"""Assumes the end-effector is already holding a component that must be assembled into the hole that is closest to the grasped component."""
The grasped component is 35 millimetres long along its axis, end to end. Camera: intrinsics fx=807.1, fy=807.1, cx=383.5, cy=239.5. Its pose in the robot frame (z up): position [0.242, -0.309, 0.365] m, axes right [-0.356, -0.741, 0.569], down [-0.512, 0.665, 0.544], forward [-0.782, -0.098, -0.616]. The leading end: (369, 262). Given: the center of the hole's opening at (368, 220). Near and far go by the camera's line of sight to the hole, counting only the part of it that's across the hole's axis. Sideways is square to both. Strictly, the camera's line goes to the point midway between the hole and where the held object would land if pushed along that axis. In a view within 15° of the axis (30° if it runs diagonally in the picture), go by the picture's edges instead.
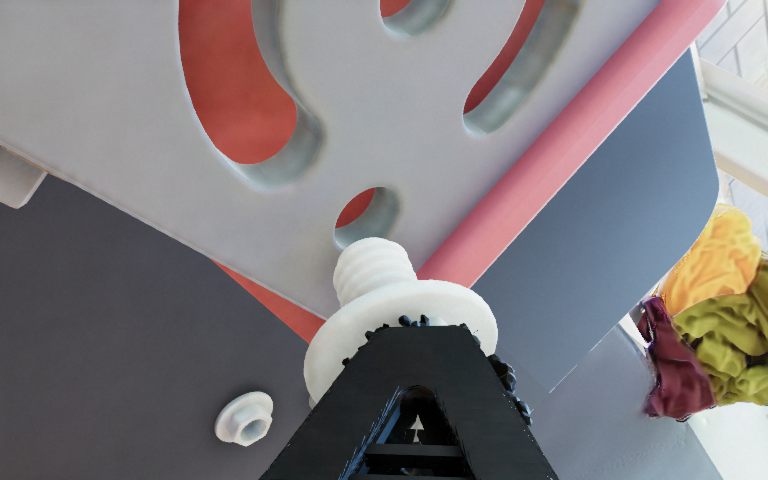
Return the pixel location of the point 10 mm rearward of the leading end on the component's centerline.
(382, 298)
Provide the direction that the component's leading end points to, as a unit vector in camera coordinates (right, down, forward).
[-0.26, -0.65, 0.72]
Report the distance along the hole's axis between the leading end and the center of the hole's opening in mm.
9.5 mm
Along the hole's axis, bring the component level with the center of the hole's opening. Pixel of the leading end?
(343, 235)
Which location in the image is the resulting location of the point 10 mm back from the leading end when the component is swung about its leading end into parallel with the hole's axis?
(399, 292)
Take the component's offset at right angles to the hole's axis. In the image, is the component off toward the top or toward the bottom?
Bottom
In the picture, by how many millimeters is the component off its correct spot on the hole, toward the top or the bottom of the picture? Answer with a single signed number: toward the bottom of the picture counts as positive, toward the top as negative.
+5.7 mm
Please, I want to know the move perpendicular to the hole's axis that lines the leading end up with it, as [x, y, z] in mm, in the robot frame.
[-1.8, -5.9, 0.0]
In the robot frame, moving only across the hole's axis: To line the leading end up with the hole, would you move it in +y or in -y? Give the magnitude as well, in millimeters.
5.9 mm -y
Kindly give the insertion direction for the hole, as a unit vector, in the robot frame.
[0.00, 0.00, -1.00]
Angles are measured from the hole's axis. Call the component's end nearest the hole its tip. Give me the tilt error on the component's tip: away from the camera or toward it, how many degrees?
Away from the camera, 10°
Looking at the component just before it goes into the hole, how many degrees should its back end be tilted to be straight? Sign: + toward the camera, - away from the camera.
-10°
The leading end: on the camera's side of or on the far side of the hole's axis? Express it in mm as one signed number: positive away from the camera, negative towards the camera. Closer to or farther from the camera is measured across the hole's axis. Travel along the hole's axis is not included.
-2.4
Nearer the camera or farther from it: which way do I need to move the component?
Farther from it.
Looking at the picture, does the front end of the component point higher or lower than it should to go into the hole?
higher
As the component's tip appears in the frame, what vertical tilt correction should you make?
Tip tilted down
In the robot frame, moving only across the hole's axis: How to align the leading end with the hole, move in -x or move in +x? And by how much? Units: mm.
1.8 mm -x
